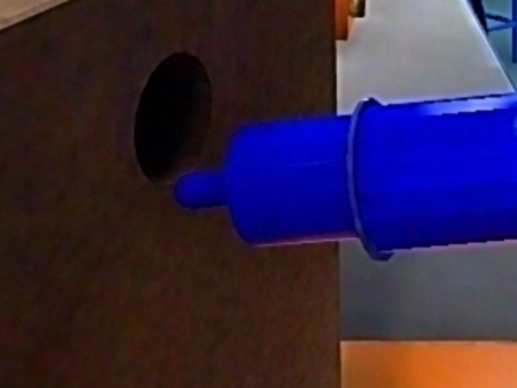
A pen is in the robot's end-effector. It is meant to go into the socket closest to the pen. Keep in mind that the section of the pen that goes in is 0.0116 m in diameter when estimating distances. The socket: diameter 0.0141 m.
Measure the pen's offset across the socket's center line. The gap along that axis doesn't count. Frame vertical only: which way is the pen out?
Toward the bottom
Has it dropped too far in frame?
Yes
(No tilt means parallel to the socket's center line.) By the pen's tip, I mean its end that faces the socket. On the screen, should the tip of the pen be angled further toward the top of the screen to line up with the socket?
Yes
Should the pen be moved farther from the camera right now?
Yes
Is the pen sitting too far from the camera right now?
No
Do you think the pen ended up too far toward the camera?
Yes
